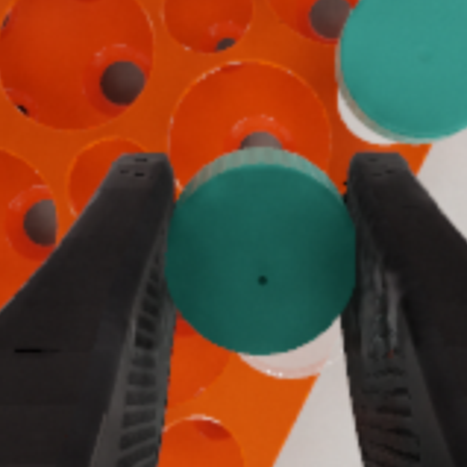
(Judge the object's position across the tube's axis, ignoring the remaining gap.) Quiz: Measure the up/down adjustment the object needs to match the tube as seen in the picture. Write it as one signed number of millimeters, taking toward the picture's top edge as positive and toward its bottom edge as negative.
-8 mm

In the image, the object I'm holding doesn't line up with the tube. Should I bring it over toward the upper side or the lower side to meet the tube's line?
lower

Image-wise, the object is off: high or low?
High

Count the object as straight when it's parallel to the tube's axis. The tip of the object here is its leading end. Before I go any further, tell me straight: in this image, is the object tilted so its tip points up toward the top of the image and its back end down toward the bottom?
Yes

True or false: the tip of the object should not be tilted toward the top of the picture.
True

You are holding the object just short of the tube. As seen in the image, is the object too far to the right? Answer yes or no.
No

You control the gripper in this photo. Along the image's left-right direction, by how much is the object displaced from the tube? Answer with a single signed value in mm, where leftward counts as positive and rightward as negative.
+4 mm

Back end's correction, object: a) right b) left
b
